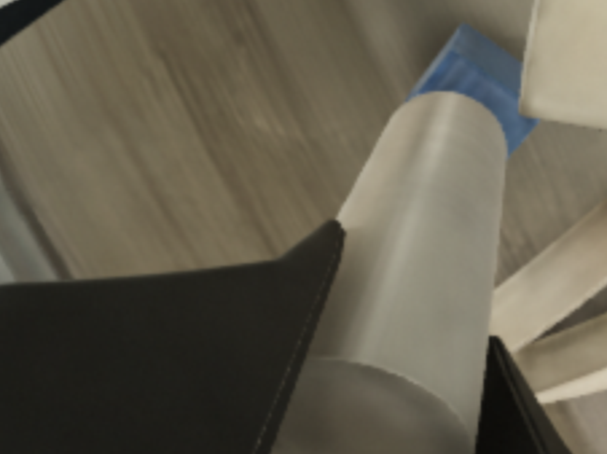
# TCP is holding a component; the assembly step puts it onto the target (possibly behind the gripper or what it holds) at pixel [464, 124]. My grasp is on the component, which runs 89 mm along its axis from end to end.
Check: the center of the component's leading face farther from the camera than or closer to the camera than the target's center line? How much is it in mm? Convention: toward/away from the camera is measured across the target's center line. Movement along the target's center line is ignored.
2 mm farther

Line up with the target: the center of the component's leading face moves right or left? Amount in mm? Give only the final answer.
3 mm right

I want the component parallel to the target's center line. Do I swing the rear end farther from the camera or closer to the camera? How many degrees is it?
0°
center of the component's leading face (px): [444, 149]
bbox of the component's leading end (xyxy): [383, 91, 506, 202]
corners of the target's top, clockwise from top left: [451, 47], [546, 115], [477, 195], [386, 132]
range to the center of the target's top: 16.9 cm
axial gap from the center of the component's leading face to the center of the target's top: 14 mm
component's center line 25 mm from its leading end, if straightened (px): [427, 199]
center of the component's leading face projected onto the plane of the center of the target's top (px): [451, 126]
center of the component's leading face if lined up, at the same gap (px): [458, 146]
